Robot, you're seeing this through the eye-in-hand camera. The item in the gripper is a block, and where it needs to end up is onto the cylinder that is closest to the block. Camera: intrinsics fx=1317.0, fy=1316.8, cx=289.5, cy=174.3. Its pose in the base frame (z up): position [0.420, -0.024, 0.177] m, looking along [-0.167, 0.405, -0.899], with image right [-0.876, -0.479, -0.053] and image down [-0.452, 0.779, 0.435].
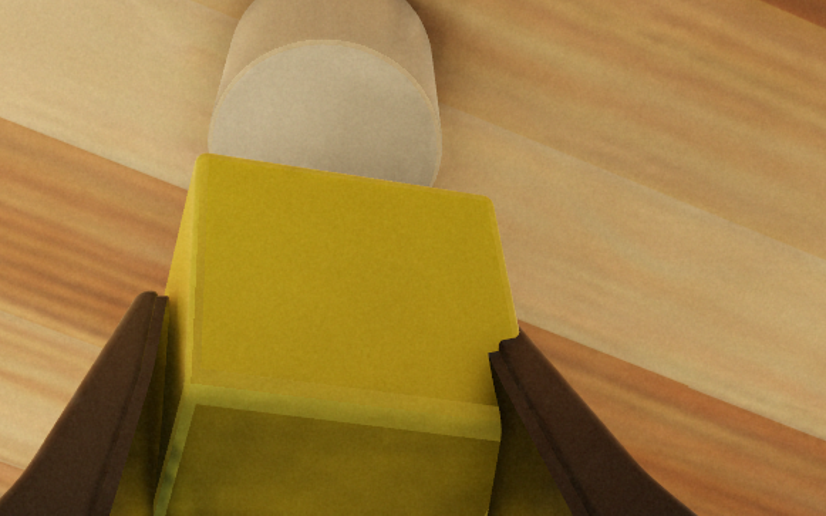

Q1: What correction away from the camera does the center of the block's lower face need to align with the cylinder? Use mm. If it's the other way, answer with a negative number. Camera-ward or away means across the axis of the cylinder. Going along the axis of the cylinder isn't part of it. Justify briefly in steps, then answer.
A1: Leading end at (313, 273), cylinder at (324, 151)
Gap along the axis ≈ 29.9 mm
Pushed straight on, it lands at (322, 151)
Its miss has a component of 0.1 px toward the camera
Scale that way ≈ 7.39 px/mm
Offset = 0.1 / 7.39 = 0.0 mm
Final answer: 0.0

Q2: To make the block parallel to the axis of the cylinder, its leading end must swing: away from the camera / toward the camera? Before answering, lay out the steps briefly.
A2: If it were straight, the block would be seen about 30° from end-on
It's seen about 45° from end-on
Its back end leans 45 - 30 = 15° away from the camera, so its leading end points toward the camera
Final answer: away

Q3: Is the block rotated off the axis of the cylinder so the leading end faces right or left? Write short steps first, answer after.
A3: Leading end at (313, 273)
20 mm back along its center line: (321, 430)
If it were straight, that would be at (305, 386)
The difference has a component of 19.6 px right
At about 11.14 px/mm, that's 19.6 / 11.14 = 1.8 mm
Its back end leans asin(1.8 / 20) = 5° that way, so its leading end points left
Final answer: left

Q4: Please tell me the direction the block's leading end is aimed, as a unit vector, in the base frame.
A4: [0.19, -0.19, -0.96]

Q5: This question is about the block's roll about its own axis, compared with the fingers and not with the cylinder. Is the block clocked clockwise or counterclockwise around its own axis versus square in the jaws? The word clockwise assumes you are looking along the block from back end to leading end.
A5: clockwise

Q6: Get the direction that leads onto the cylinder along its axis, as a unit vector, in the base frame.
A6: [0.00, 0.00, -1.00]

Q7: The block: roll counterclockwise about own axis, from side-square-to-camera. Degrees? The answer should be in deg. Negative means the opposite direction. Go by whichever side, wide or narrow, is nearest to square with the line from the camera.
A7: -15

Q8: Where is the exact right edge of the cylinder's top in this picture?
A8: (442, 159)

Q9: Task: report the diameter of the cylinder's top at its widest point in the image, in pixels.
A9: 236 px

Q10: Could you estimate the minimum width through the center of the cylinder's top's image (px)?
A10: 211 px

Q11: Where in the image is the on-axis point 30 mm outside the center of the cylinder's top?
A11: (315, 274)
